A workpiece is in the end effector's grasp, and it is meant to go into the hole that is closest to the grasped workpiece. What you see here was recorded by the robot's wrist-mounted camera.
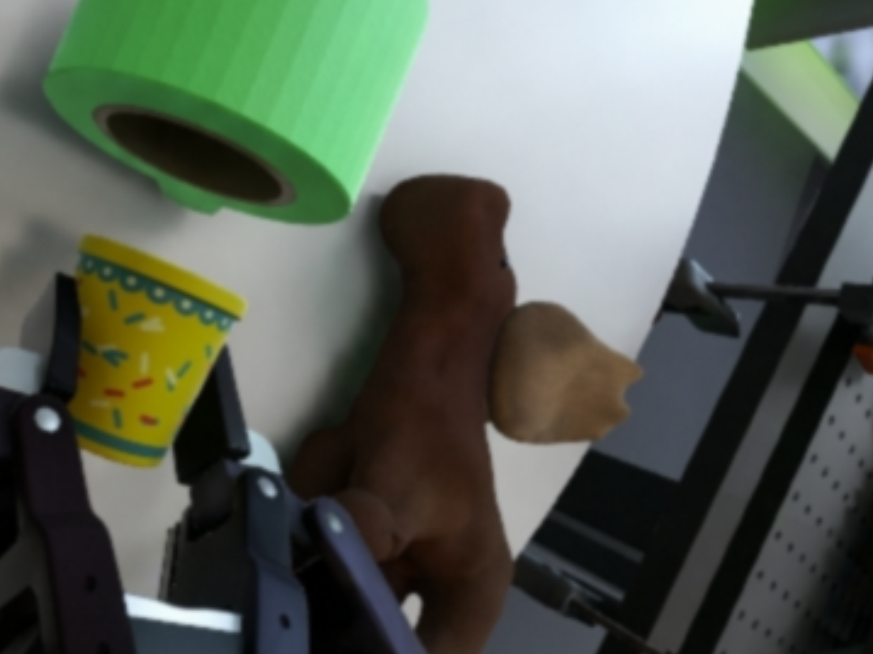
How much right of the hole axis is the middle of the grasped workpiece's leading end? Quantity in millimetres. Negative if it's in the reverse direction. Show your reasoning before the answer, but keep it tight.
Leading end at (165, 269), hole at (192, 160)
Gap along the axis ≈ 28.3 mm
Pushed straight in, it lands at (206, 171)
Its miss has a component of 17.0 px right
Scale that way ≈ 3.81 px/mm
Offset = 17.0 / 3.81 = 4.5 mm
Final answer: 4.5
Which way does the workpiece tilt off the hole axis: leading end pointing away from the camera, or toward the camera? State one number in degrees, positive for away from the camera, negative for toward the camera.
1
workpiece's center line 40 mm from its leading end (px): (106, 409)
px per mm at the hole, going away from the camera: 1.0
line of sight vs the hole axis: 75°
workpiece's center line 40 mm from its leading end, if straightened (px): (106, 408)
